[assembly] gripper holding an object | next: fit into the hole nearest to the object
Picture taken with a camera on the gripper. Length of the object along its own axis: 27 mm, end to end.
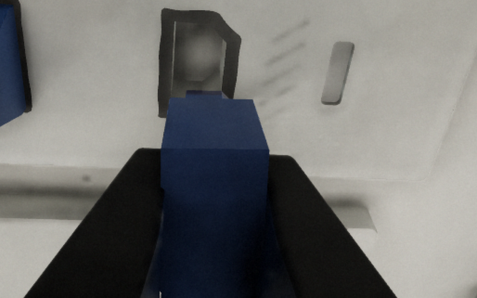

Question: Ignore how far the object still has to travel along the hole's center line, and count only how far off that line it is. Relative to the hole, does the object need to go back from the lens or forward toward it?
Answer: Forward toward the lens, 6 mm.
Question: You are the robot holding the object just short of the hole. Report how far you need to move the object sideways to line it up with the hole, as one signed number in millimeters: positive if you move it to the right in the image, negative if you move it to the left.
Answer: -2 mm
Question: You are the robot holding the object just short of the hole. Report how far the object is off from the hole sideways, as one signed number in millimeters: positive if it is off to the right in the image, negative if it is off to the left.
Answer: +2 mm
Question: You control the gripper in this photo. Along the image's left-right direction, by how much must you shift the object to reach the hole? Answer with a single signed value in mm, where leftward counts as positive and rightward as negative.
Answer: +2 mm
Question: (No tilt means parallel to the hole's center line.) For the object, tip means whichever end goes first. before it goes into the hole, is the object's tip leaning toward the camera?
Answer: no
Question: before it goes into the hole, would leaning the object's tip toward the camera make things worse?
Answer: no
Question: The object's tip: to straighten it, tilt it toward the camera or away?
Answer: Toward, by 12°.
